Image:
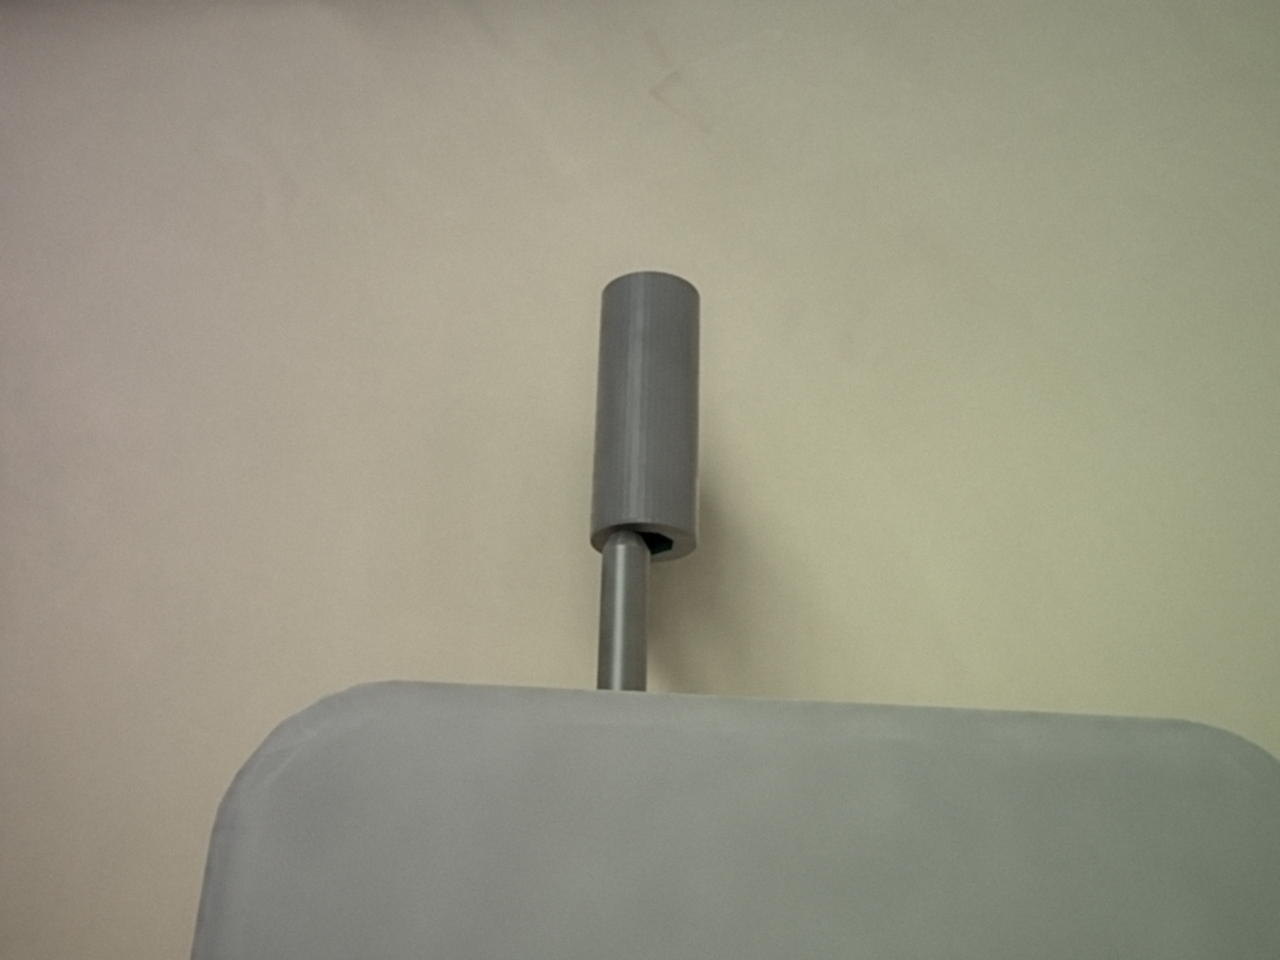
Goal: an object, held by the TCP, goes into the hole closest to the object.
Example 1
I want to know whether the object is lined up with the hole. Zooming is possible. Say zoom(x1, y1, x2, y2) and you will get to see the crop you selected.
zoom(530, 430, 780, 680)
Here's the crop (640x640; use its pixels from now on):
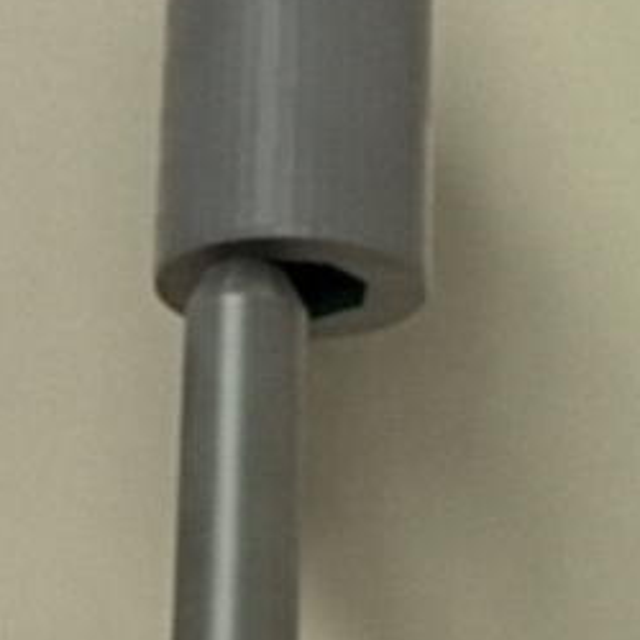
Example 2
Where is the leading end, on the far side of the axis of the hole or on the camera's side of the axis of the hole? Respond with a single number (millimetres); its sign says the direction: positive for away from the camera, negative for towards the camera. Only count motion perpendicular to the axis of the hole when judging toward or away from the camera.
-4
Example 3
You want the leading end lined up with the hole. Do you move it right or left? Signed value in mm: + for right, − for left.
3
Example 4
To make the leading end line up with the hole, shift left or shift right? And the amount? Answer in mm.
right, 3 mm
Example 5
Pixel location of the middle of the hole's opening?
(290, 290)
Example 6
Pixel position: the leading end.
(246, 269)
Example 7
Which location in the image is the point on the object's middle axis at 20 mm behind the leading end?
(235, 599)
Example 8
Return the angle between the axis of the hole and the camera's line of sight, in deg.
68°
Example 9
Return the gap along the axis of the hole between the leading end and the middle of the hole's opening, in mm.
0 mm
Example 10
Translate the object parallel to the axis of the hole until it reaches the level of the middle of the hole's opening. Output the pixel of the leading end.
(246, 264)
